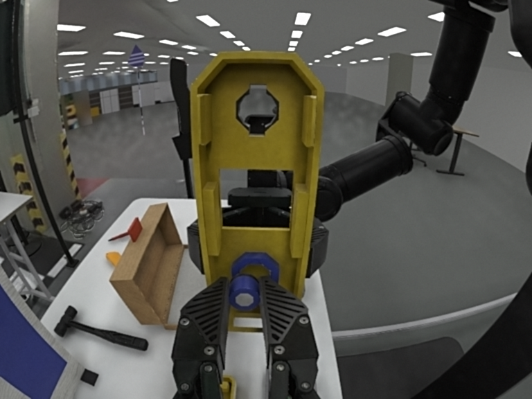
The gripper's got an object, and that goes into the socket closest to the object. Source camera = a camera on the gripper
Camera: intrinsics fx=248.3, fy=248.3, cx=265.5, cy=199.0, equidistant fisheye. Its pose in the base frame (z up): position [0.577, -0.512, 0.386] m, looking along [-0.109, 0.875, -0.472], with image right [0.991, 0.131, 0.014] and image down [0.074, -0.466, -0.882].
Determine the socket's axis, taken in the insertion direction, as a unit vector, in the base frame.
[-0.14, 0.99, -0.09]
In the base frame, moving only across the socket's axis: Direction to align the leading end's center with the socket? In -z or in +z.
+z
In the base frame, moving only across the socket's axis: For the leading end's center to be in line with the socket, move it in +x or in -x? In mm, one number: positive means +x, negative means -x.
8.1
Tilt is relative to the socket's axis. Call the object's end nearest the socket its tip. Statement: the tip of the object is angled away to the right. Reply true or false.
false
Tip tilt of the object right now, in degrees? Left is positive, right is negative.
+4.0°
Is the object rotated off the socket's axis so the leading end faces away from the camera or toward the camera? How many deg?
4.3° away
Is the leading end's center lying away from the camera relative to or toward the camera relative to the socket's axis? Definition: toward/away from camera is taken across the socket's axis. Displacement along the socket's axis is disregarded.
away
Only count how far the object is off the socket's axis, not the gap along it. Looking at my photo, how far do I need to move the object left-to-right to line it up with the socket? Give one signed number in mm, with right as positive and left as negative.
+7.9 mm
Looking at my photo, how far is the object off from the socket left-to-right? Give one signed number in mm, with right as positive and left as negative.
-7.9 mm
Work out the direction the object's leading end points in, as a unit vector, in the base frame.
[-0.21, 0.97, -0.16]
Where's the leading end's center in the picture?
(244, 282)
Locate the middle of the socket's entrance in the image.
(255, 277)
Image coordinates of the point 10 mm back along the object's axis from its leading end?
(244, 291)
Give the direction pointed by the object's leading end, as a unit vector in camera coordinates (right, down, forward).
[-0.08, -0.33, 0.94]
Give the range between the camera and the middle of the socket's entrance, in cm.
19.0 cm
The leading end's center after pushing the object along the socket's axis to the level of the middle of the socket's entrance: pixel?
(244, 280)
